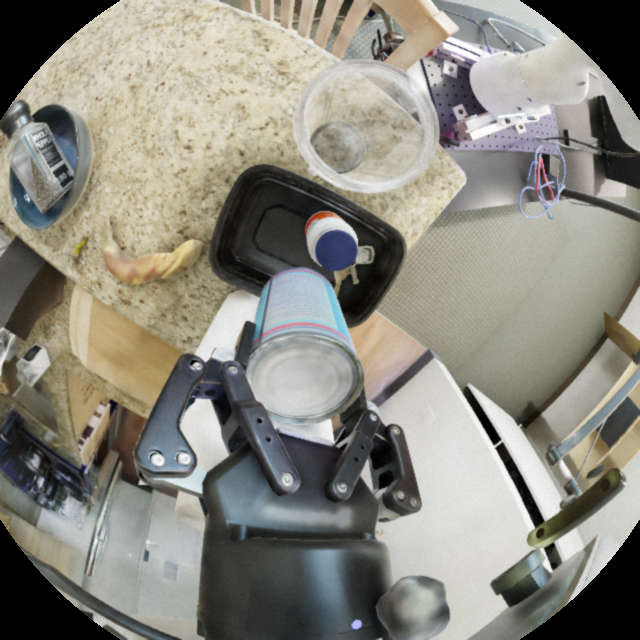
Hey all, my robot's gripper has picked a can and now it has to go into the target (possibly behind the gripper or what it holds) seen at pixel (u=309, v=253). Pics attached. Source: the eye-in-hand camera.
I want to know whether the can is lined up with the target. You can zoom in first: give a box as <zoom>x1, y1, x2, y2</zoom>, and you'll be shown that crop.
<zoom>110, 100, 480, 470</zoom>
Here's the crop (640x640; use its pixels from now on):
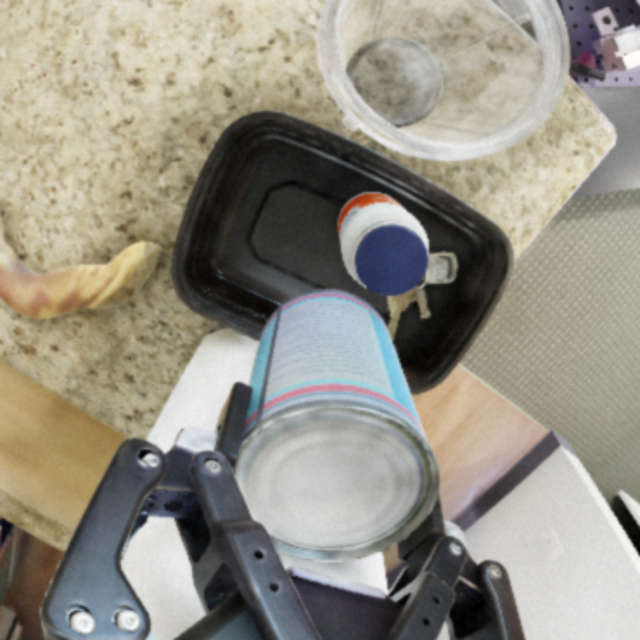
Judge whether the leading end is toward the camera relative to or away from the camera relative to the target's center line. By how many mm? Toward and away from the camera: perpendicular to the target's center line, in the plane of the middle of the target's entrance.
Away, 26.0 mm
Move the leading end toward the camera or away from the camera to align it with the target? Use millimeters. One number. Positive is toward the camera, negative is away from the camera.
26.0
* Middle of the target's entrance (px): [345, 266]
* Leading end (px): [325, 350]
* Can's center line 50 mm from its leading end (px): [327, 398]
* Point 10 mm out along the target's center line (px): [345, 270]
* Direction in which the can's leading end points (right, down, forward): [-0.09, -0.50, 0.86]
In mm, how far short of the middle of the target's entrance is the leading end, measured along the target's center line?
Can't tell exactly from this far: about 52 to 83 mm. A closer look would help.
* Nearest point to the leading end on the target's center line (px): [351, 303]
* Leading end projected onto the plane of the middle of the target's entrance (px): [324, 304]
